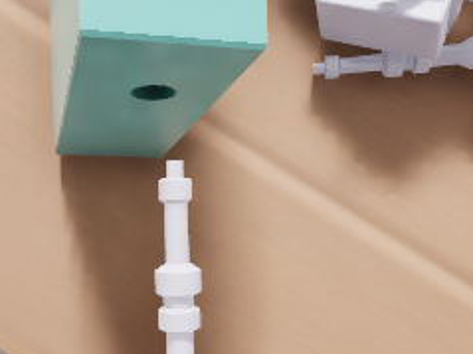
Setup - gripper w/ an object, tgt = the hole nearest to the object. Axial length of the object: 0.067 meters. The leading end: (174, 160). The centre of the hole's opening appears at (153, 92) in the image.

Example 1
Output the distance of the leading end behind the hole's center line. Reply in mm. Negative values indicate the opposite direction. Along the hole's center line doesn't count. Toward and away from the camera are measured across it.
-9.1

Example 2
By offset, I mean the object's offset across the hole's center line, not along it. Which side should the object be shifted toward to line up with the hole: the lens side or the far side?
the far side

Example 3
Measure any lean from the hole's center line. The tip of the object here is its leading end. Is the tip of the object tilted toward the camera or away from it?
toward

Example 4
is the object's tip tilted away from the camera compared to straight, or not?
no

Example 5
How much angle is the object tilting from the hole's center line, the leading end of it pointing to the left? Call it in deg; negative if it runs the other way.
0
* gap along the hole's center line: 11.8 mm
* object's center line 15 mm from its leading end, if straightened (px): (177, 274)
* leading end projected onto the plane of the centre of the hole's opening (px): (172, 69)
